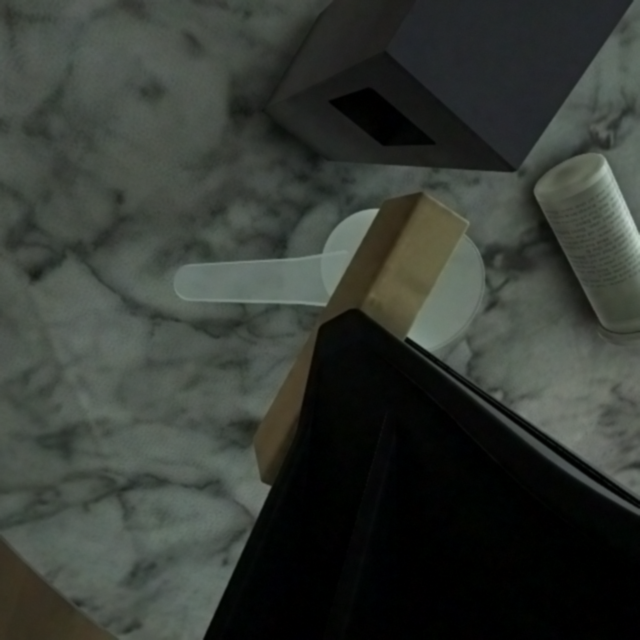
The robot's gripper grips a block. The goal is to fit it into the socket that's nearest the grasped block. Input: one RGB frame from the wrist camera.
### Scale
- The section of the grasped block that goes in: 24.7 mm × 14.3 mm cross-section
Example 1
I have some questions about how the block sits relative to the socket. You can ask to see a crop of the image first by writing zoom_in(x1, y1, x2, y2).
zoom_in(300, 0, 630, 330)
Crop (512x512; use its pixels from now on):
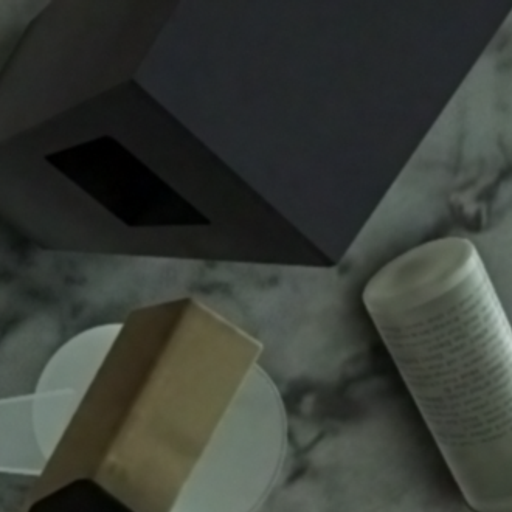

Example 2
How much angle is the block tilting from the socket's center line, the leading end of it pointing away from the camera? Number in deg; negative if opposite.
+5.0

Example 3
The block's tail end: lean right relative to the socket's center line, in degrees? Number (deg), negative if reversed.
+4.1

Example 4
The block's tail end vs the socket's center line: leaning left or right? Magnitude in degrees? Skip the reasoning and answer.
4.1 degrees right

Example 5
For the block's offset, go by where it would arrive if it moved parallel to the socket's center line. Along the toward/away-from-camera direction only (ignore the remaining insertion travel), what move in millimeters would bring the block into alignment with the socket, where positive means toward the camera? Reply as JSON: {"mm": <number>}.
{"mm": 15.3}

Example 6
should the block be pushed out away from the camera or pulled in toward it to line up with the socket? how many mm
pulled in toward the camera, 15.3 mm

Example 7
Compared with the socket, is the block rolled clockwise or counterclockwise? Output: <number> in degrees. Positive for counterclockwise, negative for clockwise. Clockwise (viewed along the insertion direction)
+7.8

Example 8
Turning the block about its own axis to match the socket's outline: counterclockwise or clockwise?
clockwise

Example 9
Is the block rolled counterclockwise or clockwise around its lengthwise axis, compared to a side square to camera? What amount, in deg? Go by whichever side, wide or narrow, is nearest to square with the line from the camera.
19.6 degrees clockwise

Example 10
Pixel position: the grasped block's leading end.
[193, 324]

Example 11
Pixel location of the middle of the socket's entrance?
[120, 187]

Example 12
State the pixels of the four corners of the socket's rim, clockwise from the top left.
[42, 156], [109, 134], [214, 224], [128, 226]

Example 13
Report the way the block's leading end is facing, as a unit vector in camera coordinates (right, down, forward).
[0.48, -0.87, -0.04]

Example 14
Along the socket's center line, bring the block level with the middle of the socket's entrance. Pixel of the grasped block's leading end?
[219, 285]
